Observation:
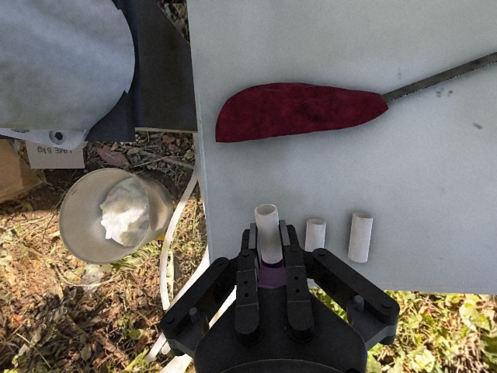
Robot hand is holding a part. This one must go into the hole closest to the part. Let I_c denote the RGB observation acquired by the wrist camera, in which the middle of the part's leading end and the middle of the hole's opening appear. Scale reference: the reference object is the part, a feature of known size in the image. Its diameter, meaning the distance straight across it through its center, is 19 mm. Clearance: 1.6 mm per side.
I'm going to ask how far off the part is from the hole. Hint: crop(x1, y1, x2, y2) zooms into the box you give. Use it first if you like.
crop(220, 180, 340, 300)
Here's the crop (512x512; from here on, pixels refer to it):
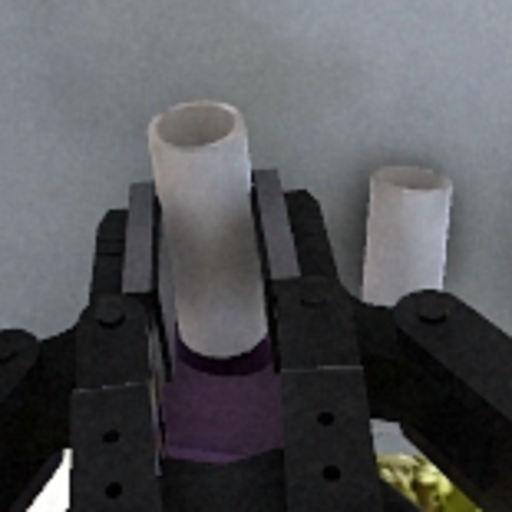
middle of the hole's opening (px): (223, 348)
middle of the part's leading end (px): (223, 325)
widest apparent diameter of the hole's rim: 102 px
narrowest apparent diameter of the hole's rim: 52 px
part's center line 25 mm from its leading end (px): (209, 230)
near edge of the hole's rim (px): (221, 376)
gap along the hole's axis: 0.65 cm
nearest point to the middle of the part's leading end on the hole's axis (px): (224, 321)
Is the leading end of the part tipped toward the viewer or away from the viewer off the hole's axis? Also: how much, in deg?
away, 13 degrees
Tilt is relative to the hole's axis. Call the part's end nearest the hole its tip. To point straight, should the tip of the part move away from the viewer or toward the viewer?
toward
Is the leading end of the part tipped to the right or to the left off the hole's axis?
right
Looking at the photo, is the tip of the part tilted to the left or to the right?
To the right.
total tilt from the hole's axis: 16 degrees
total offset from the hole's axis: 0.17 cm
